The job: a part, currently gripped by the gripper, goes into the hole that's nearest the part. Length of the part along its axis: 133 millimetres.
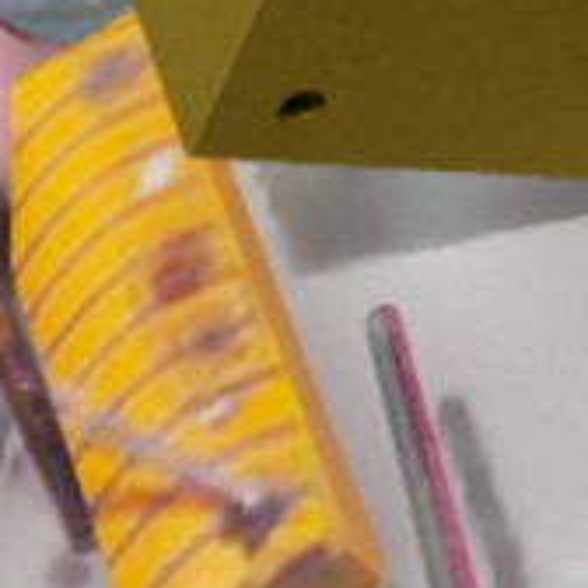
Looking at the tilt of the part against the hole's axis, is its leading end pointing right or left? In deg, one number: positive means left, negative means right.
-3
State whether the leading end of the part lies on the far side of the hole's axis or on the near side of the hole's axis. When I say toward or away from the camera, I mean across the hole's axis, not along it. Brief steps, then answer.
Leading end at (381, 318), hole at (301, 108)
Gap along the axis ≈ 22.6 mm
Pushed straight in, it lands at (314, 155)
Its miss has a component of 48.7 px to the far side
Scale that way ≈ 6.06 px/mm
Offset = 48.7 / 6.06 = 8.0 mm
Answer: far side
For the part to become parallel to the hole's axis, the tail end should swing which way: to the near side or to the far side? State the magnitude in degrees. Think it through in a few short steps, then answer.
If it were straight, the part would be seen about 56° from end-on
It's seen about 39° from end-on
Its tail end leans 56 - 39 = 17° to the near side, so its leading end points to the far side
Answer: far side, 17 degrees
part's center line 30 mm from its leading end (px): (445, 530)
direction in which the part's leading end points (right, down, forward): [-0.09, -0.47, 0.88]
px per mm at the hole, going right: 9.5
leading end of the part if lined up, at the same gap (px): (369, 271)
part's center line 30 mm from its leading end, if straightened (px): (487, 578)
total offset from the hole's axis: 8.1 mm
